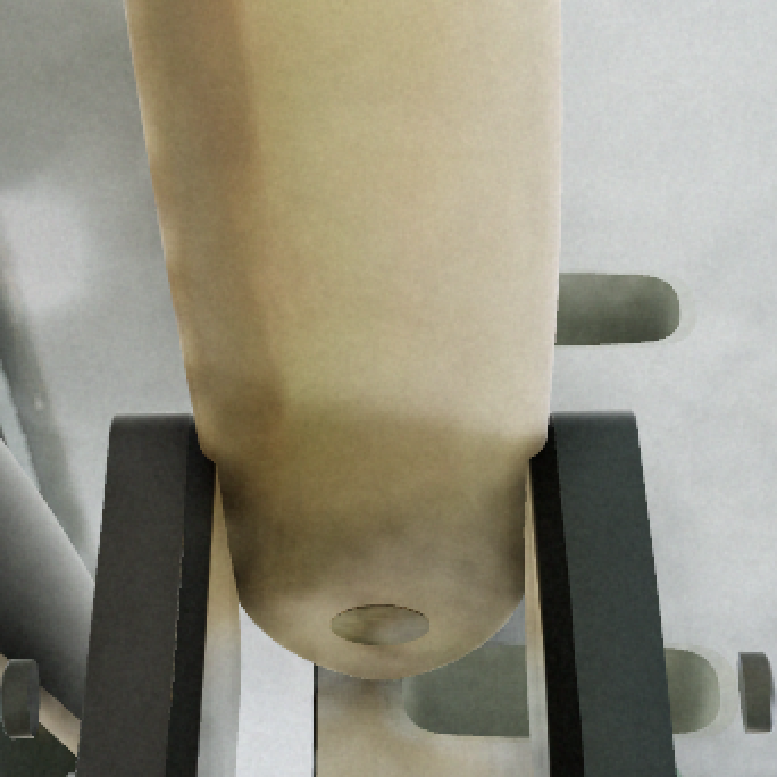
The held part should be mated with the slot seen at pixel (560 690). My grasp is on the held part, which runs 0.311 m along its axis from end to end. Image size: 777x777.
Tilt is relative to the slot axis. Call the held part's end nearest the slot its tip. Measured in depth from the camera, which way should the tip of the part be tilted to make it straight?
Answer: Toward the camera

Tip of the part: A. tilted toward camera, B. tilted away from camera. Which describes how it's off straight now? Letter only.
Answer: B

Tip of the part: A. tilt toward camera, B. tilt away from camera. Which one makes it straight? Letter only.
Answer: A

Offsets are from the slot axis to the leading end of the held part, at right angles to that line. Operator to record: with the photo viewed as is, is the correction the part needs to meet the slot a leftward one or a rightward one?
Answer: Rightward

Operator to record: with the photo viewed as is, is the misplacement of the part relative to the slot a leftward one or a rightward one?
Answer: Leftward

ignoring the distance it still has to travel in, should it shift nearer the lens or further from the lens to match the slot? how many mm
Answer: nearer the lens, 1.5 mm
